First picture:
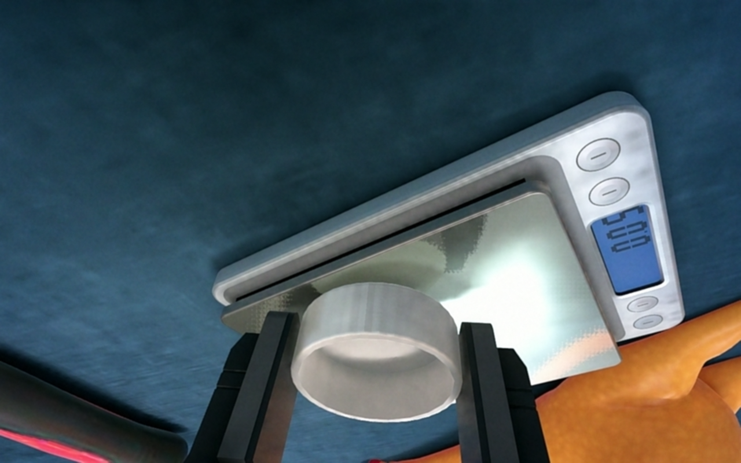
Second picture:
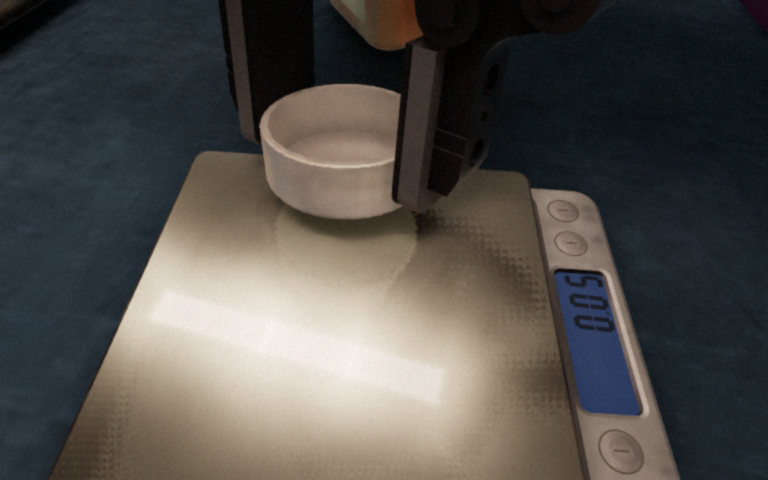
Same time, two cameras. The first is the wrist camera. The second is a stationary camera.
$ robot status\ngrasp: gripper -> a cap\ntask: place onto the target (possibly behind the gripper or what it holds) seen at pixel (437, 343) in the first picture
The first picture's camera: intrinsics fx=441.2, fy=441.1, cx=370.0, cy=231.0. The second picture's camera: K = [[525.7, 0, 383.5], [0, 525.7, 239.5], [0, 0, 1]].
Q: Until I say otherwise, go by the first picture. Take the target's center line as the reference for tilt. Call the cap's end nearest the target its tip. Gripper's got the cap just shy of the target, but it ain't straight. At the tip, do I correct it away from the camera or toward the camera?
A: Toward
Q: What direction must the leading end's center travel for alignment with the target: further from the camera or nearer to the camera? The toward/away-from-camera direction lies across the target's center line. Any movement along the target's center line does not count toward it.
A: further
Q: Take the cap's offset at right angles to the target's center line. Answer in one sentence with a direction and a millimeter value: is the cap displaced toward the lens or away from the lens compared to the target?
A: It is displaced 28 mm toward the lens.
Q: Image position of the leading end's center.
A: (379, 329)
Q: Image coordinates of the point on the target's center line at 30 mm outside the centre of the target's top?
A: (449, 442)
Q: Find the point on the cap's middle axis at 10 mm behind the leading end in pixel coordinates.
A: (376, 363)
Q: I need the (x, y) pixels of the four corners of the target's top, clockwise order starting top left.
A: (212, 319), (548, 183), (625, 364), (383, 420)
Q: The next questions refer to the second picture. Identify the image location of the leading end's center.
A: (346, 174)
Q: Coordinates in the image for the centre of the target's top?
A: (345, 296)
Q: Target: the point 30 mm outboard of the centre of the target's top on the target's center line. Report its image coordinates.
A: (342, 204)
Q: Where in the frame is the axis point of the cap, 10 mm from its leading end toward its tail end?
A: (345, 140)
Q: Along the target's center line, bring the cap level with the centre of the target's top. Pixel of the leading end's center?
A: (346, 200)
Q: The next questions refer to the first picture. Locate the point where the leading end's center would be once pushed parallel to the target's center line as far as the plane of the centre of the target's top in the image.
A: (378, 299)
